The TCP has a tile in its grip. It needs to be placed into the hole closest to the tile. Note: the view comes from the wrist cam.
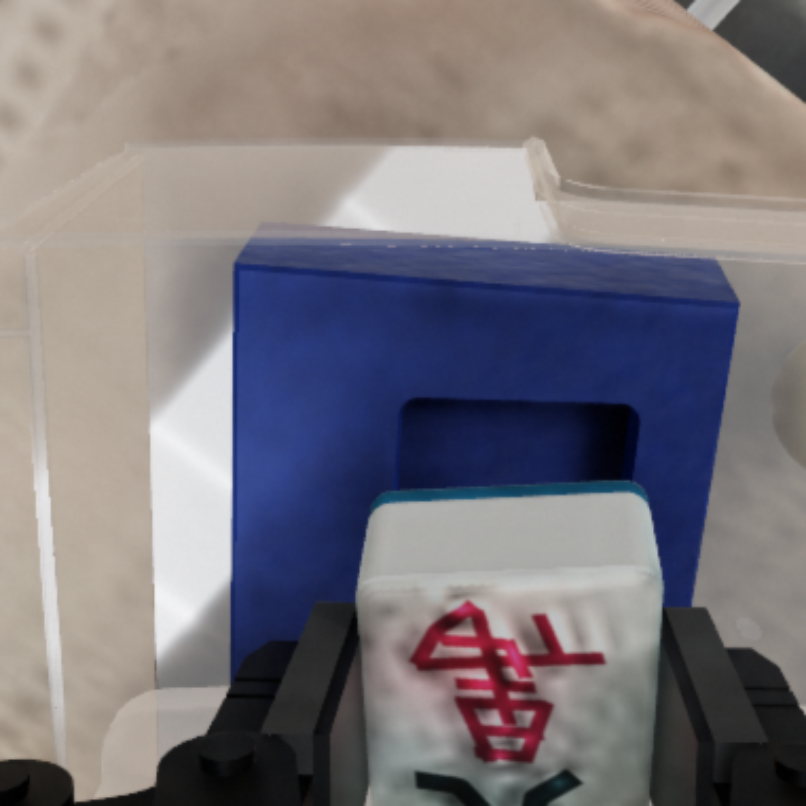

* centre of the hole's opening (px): x=507, y=535
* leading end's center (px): x=508, y=622
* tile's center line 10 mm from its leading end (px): x=509, y=675
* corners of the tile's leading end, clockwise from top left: x=368, y=477, x=648, y=476, x=633, y=751, x=386, y=749
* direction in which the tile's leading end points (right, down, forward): [0.03, -0.45, 0.89]
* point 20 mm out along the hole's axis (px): x=508, y=609
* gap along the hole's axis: 26.2 mm
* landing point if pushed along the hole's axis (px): x=507, y=522
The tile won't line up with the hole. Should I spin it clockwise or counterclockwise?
Spin it 5° clockwise.
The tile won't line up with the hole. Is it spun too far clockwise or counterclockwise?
It's spun 5° too far counterclockwise.
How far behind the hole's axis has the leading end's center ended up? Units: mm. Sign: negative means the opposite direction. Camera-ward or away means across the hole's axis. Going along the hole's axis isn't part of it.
-2.2
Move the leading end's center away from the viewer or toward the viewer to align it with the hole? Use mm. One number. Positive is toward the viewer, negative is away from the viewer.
-2.2
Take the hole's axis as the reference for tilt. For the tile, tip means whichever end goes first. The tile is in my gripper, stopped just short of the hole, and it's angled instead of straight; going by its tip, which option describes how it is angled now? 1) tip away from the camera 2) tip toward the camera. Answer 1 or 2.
2
